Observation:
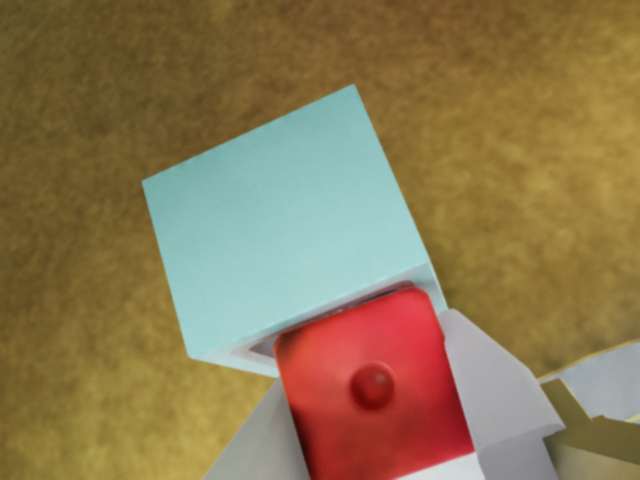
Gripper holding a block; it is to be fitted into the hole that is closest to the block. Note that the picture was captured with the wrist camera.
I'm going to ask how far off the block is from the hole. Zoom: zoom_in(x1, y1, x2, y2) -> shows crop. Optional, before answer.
zoom_in(170, 150, 500, 480)
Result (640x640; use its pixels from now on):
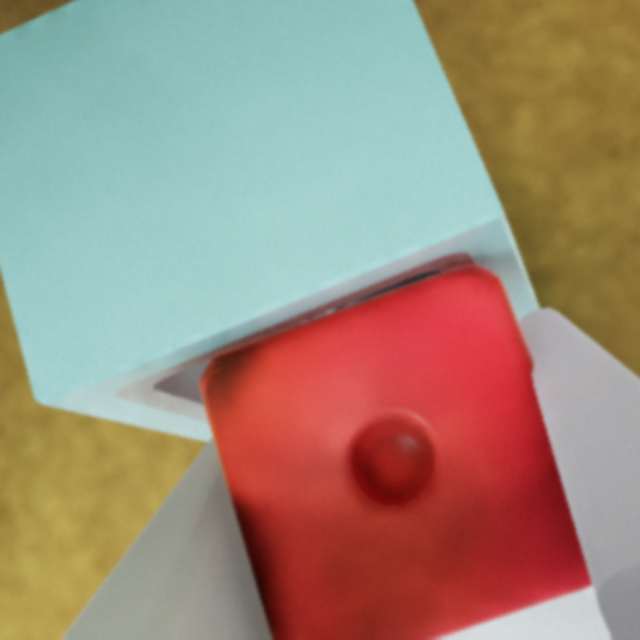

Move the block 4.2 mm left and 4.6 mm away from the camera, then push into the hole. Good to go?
Not yet. Turn the block 5° counterclockwise, as seen from its back end. Then make that move, and push it straight in.

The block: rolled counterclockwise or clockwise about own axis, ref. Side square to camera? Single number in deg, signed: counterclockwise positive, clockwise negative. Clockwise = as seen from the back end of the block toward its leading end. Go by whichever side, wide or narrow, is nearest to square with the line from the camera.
3

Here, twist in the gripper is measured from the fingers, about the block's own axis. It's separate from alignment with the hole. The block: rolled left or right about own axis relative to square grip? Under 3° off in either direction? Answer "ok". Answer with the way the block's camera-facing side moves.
Right

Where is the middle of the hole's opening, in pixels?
[325, 350]

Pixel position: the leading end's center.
[357, 333]

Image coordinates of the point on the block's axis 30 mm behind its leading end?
[446, 593]

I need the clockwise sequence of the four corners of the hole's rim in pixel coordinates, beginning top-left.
[144, 386], [438, 266], [476, 319], [237, 415]

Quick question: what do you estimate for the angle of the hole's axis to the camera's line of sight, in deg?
78°

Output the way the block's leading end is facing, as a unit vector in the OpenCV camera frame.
[-0.30, -0.89, 0.35]

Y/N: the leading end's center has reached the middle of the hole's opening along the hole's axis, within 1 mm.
Yes

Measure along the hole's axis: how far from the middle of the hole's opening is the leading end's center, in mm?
0.5 mm

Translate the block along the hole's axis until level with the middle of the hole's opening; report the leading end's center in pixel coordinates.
[355, 330]
